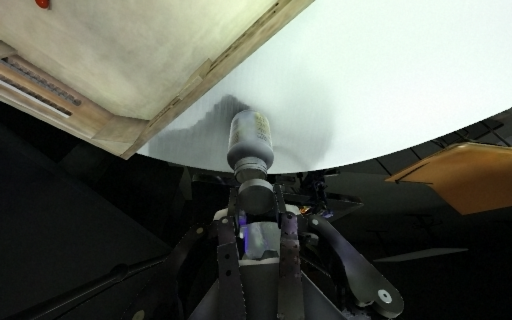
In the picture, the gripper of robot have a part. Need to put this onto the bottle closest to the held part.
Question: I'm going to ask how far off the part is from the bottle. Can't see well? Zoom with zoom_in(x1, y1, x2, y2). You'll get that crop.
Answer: zoom_in(220, 140, 320, 240)
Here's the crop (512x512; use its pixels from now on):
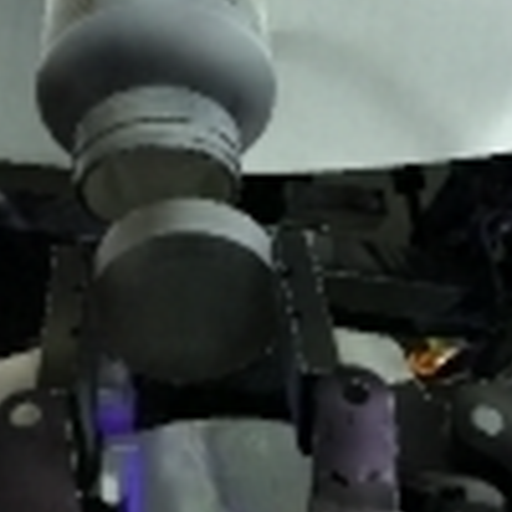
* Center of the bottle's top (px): (157, 193)
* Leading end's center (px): (185, 275)
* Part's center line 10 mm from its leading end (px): (186, 307)
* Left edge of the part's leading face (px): (92, 278)
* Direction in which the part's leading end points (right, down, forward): [-0.03, -0.45, 0.89]
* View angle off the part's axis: 39°
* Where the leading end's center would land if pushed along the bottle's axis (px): (183, 224)
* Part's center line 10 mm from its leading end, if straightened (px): (187, 319)
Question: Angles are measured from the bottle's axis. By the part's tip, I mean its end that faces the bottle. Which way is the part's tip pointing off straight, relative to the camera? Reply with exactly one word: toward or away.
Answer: away
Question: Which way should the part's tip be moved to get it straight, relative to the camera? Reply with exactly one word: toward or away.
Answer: toward
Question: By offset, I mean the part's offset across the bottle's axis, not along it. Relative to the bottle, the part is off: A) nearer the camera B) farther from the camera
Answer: B
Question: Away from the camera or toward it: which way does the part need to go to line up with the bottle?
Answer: toward
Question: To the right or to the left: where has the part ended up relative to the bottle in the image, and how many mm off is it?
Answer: To the right, 6 mm
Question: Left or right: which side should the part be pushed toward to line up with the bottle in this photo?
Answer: left
